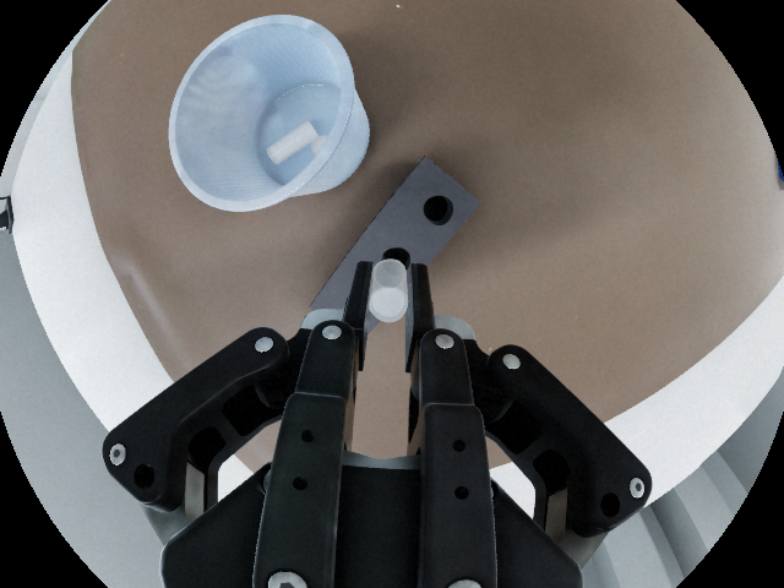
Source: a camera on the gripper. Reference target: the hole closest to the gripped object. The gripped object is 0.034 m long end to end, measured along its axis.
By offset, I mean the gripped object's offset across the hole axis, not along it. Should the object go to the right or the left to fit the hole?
It should go to the right.
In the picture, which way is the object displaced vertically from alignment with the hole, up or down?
Up
